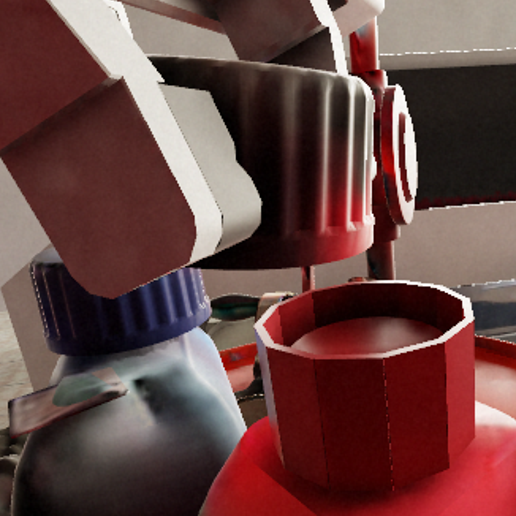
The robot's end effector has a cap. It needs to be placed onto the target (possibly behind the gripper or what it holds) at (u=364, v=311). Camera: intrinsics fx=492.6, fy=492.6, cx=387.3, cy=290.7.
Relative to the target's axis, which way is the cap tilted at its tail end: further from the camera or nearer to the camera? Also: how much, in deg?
Nearer, 3°
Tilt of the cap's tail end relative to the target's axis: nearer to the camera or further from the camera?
Nearer
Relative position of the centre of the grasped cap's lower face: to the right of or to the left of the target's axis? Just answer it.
Left
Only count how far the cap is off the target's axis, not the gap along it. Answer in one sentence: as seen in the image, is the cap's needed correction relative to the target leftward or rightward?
Its needed correction is rightward.
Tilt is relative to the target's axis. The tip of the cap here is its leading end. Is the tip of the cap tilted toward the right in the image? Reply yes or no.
no
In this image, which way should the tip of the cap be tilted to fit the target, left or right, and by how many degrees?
Right, 7 degrees
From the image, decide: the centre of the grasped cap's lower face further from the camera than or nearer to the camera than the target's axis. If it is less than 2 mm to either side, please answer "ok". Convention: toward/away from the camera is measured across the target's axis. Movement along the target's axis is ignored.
Further
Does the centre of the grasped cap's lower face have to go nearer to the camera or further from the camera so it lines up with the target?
Nearer
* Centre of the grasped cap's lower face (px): (247, 233)
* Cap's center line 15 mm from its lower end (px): (245, 145)
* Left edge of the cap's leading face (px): (111, 229)
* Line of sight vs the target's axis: 70°
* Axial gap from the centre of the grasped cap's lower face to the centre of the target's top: 14.7 mm
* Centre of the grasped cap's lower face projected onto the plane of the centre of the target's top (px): (259, 310)
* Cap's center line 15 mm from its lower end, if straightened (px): (234, 145)
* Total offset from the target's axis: 20.3 mm
